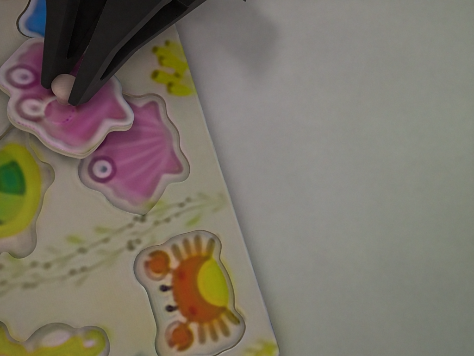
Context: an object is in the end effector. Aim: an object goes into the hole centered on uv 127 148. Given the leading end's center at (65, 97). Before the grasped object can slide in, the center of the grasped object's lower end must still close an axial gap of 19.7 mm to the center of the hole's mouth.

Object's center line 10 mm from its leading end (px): (67, 82)
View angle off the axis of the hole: 16 degrees
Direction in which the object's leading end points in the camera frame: [-0.34, 0.50, 0.79]
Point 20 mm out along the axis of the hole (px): (128, 136)
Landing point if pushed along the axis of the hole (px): (69, 111)
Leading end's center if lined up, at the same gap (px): (128, 136)
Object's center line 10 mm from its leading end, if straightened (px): (63, 88)
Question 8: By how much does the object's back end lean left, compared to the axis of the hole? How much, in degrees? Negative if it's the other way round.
-11
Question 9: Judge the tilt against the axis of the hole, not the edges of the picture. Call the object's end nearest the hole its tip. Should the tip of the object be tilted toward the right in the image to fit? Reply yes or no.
yes
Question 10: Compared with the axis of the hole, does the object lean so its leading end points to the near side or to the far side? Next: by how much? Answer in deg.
17 degrees to the near side
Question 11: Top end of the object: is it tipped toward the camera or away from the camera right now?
away
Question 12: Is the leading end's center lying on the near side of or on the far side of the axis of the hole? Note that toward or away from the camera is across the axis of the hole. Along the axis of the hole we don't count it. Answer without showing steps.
Far side
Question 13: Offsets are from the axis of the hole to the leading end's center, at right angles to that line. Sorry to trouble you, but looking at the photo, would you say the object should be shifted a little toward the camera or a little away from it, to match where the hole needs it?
toward
